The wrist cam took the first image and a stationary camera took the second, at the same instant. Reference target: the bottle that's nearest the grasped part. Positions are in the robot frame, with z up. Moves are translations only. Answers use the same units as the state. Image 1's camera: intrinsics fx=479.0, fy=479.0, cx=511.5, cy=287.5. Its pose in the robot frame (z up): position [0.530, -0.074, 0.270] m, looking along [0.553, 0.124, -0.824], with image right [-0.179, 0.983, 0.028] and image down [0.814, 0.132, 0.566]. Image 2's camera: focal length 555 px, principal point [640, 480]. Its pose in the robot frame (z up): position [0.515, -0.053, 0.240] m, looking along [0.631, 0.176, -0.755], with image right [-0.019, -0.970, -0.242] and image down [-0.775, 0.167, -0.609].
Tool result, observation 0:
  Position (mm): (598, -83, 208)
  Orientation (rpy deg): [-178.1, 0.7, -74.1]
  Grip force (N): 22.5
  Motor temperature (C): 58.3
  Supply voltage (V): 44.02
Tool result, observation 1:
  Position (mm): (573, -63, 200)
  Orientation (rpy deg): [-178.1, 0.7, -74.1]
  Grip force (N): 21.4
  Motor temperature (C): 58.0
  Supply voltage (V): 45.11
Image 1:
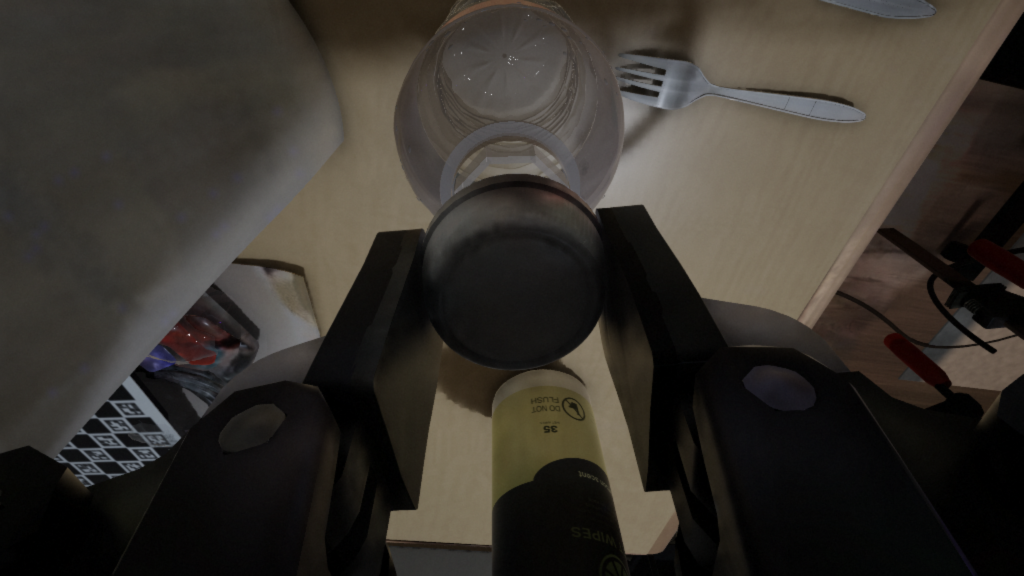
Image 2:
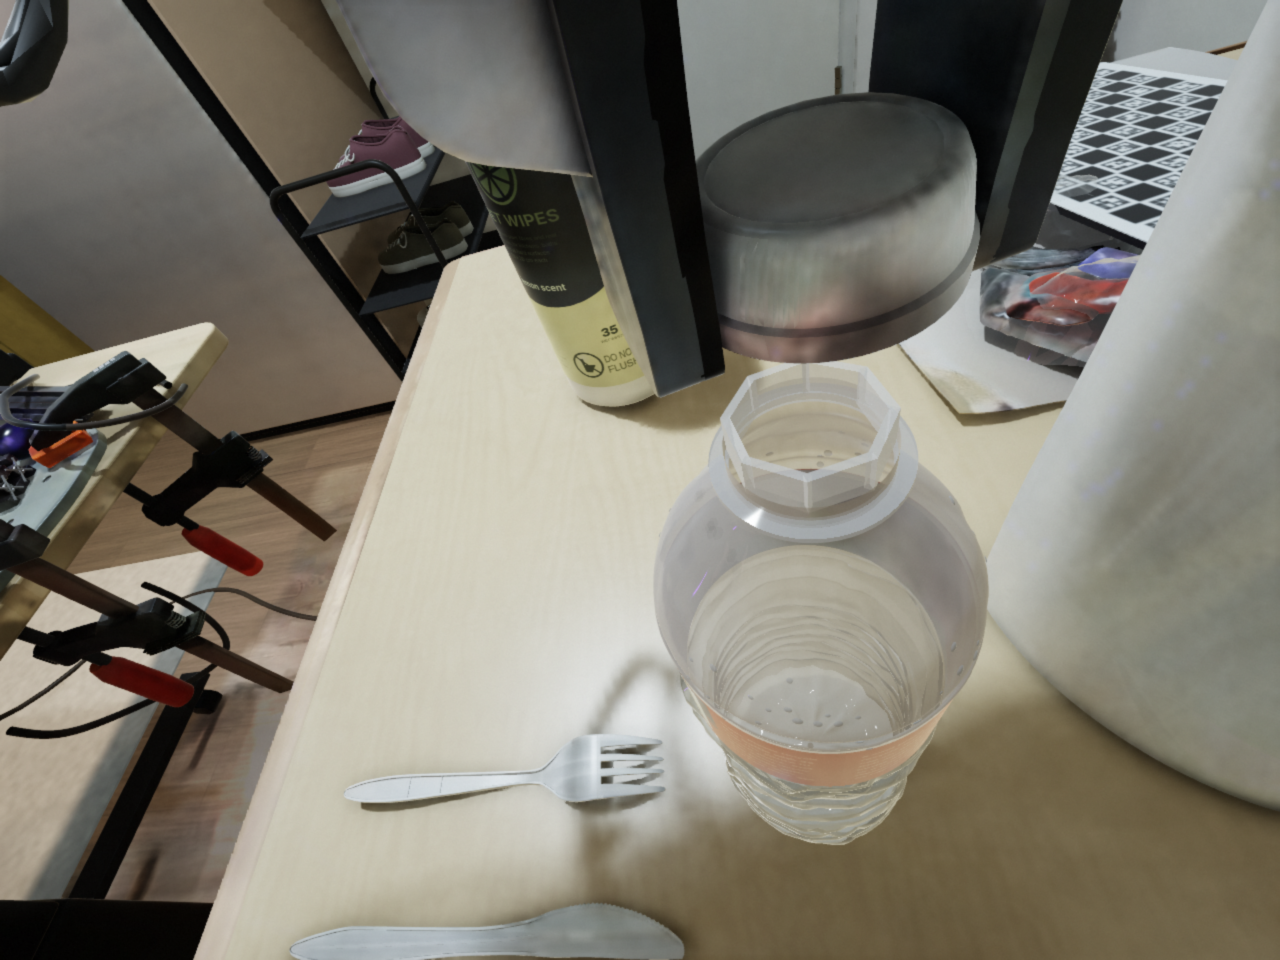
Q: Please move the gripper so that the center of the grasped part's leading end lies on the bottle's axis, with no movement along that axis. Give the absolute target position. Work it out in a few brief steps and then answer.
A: Now at (573, -63, 200)
Move by (2, 1, 0)
x: 573 + 2 = 575
y: -63 + 1 = -62
z: 200 + 0 = 200
Answer: (575, -62, 200)
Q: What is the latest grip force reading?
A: 21.4 N
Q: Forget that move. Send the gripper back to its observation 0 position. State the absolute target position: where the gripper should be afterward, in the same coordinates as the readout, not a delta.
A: (598, -83, 208)
